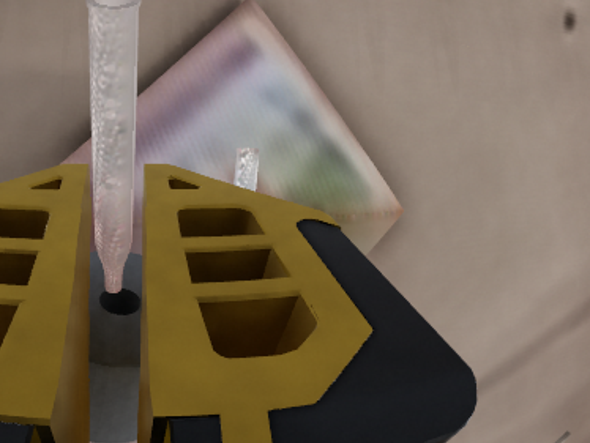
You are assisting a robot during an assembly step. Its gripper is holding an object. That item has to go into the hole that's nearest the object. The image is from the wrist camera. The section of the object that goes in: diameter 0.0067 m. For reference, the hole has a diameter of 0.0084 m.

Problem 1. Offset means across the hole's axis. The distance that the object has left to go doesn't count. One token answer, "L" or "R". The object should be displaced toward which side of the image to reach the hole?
R
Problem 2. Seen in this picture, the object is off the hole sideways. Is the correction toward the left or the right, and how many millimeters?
Toward the right, 1.8 mm
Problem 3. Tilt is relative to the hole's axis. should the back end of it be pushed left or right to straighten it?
right
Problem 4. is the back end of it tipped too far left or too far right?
left
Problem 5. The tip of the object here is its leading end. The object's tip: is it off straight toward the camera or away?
Away, by 14°.
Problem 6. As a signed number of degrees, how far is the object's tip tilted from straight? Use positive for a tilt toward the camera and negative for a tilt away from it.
-14°
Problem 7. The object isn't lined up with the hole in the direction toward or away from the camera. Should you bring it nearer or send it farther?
Nearer
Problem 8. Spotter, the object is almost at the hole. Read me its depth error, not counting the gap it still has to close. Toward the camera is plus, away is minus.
-1.4 mm
